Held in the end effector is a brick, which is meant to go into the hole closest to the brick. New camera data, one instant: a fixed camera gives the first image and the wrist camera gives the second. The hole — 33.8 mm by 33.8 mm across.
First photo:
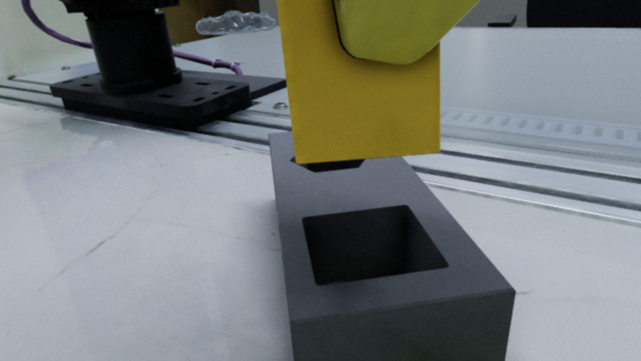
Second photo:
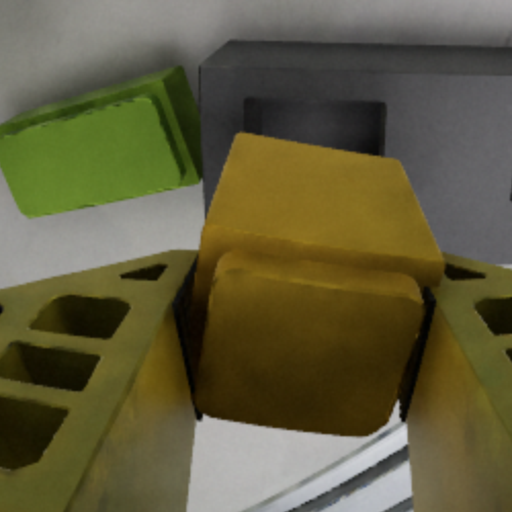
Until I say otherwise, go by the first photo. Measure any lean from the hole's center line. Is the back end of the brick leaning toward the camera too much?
No
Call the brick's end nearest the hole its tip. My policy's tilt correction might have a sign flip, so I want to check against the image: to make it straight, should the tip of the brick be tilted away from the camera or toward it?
The tip should be tilted away from the camera.
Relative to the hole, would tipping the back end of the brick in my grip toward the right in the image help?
Yes
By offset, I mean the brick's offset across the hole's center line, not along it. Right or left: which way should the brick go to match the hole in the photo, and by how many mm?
Right, 0.6 mm
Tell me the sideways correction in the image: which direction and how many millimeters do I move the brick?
Right, 0.6 mm
